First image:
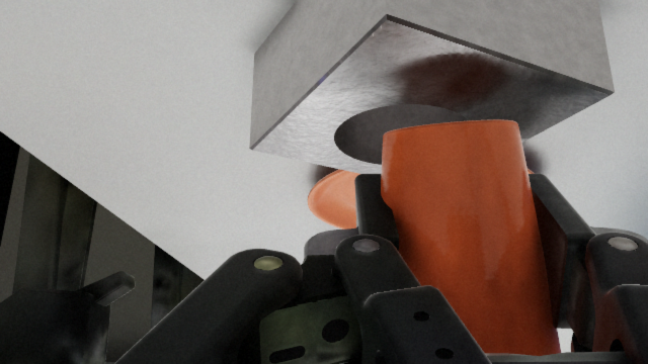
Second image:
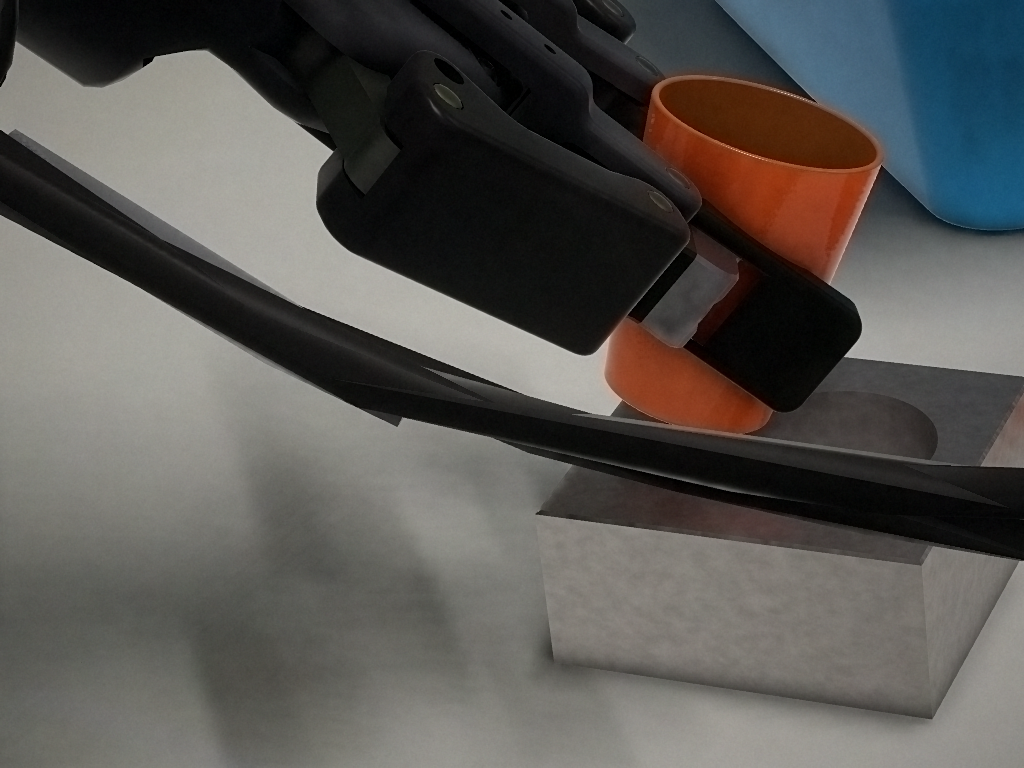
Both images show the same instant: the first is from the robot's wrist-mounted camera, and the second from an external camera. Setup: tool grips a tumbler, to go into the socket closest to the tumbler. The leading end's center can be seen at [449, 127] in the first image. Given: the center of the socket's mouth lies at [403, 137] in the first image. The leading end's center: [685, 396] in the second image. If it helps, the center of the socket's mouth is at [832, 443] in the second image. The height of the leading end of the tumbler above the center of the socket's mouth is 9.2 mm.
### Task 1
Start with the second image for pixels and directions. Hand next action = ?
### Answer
Swing the tumbler's back end 20.8° left and 6.8° to the near side, pivoting on its leading end. Move the tumbler 25 mm right and 5 mm to the near side. Then push it straight in.
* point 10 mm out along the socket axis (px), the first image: [404, 172]
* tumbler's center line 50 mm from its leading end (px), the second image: [763, 136]
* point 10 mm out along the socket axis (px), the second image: [828, 394]
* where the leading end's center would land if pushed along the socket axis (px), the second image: [690, 441]
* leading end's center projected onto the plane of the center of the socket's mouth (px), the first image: [446, 92]
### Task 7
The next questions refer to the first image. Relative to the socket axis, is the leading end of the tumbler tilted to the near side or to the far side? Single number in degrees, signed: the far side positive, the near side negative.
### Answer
-21.8
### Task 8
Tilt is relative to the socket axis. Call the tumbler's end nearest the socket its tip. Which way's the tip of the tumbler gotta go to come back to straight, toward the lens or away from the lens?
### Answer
Away
